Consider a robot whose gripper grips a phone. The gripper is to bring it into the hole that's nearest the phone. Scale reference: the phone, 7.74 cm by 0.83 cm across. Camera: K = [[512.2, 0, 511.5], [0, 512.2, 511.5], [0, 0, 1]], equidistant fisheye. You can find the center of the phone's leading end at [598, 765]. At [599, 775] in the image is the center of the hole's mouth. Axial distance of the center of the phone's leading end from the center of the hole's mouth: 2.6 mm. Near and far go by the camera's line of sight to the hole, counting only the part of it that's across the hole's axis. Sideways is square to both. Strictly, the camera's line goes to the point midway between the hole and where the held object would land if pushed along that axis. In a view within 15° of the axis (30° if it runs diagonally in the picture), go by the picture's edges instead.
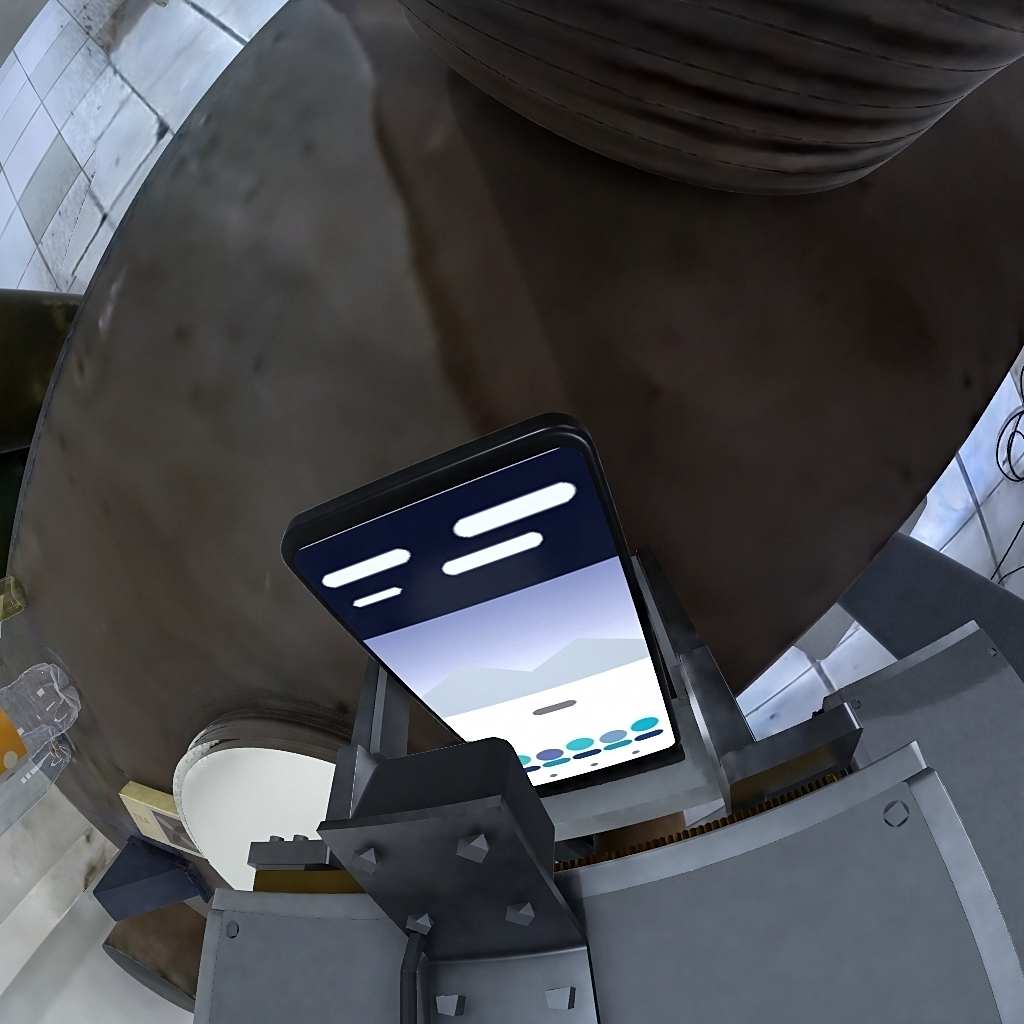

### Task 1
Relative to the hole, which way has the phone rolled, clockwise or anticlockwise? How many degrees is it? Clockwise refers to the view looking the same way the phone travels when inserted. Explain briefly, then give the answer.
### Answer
Across its leading end, its midline runs from [526, 784] to [672, 742]
Matched to the hole, that would run from [526, 782] to [672, 744]
So it's rolled about 2° anticlockwise
So: Anticlockwise, 2°

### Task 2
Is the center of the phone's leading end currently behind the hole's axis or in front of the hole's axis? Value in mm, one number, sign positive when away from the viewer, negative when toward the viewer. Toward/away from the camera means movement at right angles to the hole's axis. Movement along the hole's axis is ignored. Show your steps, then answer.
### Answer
Leading end at [598, 765], hole at [599, 775]
Gap along the axis ≈ 2.6 mm
Pushed straight in, it lands at [599, 767]
Its miss has a component of 6.7 px away from the viewer
Scale that way ≈ 1.9 px/mm
Offset = 6.7 / 1.9 = 3.5 mm
So: 3.5

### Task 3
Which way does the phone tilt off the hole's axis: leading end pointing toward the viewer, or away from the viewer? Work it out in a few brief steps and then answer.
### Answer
Leading end at [598, 765]
50 mm back along its center line: [568, 721]
If it were straight, that would be at [567, 714]
The difference has a component of 6.4 px toward the viewer
At about 2.18 px/mm, that's 6.4 / 2.18 = 2.9 mm
Its rear end leans asin(2.9 / 50) = 3° that way, so its leading end points away from the viewer
So: Away

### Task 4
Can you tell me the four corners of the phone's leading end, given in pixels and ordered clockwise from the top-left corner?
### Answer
[525, 776], [669, 734], [674, 749], [527, 791]

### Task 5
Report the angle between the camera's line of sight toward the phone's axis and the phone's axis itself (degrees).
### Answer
24°

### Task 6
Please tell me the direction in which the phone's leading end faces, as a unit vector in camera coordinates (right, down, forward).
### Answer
[0.36, 0.72, 0.60]

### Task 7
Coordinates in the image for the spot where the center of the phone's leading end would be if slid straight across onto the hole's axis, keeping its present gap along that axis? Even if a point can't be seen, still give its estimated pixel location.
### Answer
[597, 773]
